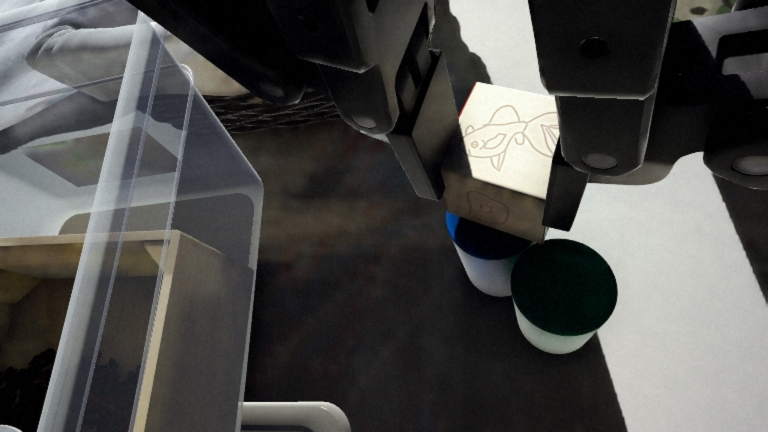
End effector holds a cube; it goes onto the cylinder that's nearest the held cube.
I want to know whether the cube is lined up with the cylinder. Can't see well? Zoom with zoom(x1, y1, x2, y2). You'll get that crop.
zoom(420, 90, 640, 310)
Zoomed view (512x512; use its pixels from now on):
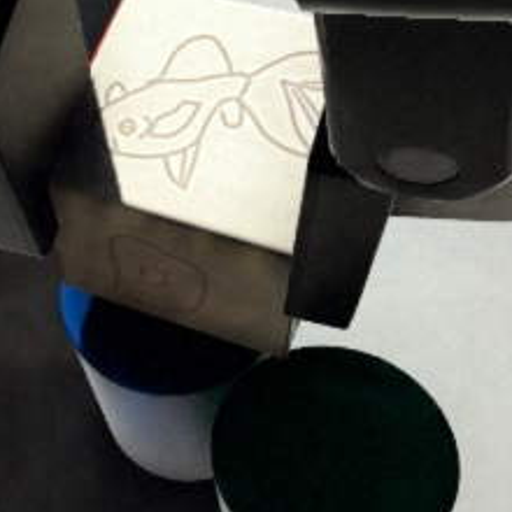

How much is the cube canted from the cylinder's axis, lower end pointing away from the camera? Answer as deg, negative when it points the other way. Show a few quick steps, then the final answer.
Lower end at x=210, y=229
20 mm back along its center line: x=209, y=151
If it were straight, that would be at x=205, y=160
The difference has a component of 8.0 px further from the camera
At about 7.4 px/mm, that's 8.0 / 7.4 = 1.1 mm
Its rear end leans asin(1.1 / 20) = 3° that way, so its lower end points nearer to the camera
Answer: -3

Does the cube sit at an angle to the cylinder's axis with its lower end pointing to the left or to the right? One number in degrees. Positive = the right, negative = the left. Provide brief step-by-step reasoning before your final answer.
Lower end at x=210, y=229
20 mm back along its center line: x=209, y=151
If it were straight, that would be at x=205, y=160
The difference has a component of 5.1 px to the right
At about 8.73 px/mm, that's 5.1 / 8.73 = 0.6 mm
Its rear end leans asin(0.6 / 20) = 2° that way, so its lower end points to the left
Answer: -2

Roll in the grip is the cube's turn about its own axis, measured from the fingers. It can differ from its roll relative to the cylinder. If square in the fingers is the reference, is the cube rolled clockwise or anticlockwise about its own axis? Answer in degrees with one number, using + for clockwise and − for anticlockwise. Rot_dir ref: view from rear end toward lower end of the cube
5

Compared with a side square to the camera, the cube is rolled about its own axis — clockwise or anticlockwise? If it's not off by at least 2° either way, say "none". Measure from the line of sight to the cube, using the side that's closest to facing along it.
clockwise

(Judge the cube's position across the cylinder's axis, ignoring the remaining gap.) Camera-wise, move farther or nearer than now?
Nearer

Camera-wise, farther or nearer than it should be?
Farther

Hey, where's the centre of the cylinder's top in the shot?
x=167, y=290

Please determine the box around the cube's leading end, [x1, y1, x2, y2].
[64, 113, 360, 362]

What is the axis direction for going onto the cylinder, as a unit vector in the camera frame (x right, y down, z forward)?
[0.29, 0.35, 0.89]

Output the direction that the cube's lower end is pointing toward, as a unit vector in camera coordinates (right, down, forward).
[0.26, 0.41, 0.88]

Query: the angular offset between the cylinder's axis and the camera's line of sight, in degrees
21°

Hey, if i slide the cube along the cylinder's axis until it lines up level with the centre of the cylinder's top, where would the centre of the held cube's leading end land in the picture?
x=210, y=236
